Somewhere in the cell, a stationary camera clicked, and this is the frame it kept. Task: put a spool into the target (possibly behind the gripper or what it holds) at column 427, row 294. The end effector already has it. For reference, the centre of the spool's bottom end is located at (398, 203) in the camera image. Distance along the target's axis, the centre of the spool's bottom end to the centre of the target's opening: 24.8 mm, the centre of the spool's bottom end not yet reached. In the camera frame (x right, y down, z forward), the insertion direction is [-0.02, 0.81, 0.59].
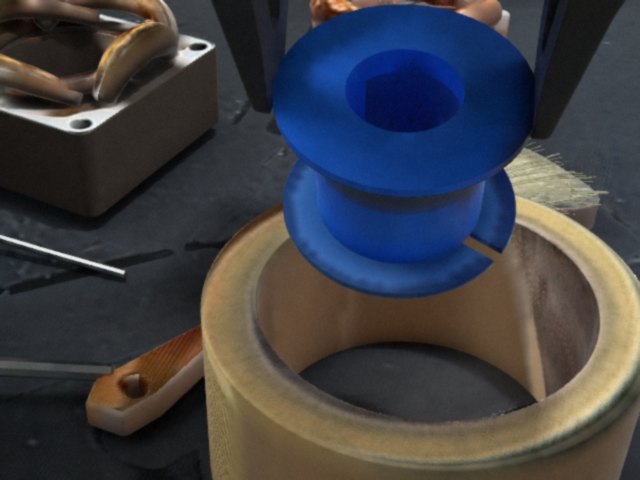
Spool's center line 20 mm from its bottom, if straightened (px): (405, 122)
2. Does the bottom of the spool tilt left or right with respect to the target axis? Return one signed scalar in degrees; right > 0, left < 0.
0
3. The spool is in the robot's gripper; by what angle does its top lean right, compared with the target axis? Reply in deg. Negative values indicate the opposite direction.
0
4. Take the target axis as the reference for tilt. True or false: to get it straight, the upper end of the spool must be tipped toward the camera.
False
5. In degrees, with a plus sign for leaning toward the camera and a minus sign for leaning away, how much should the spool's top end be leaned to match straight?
-17°
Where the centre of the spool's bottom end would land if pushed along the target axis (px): (391, 292)
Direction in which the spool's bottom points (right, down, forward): [0.03, 0.61, 0.79]
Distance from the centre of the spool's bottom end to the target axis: 9 mm
